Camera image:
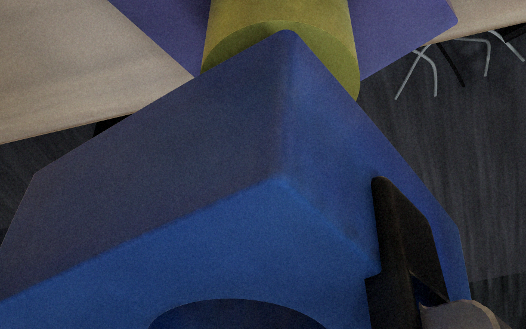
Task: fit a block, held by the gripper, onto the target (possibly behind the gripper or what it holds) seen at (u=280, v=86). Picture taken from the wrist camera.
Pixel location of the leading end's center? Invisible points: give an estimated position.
[254, 203]

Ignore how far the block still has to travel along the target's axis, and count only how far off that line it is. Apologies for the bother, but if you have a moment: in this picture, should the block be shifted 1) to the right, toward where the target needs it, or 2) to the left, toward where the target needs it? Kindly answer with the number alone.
1

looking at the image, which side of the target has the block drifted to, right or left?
left

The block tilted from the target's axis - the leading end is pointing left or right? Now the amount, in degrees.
5° right

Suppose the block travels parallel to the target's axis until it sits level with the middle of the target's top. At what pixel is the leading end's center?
[254, 152]

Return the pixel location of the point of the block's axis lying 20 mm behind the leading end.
[247, 273]

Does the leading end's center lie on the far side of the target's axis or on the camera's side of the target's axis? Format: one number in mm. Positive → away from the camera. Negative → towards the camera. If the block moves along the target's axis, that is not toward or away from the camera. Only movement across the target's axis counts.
22.2

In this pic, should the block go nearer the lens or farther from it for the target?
Nearer

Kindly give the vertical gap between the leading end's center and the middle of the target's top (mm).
17.4

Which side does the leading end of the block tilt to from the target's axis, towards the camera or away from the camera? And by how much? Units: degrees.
0°

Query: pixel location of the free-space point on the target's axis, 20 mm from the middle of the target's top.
[284, 146]
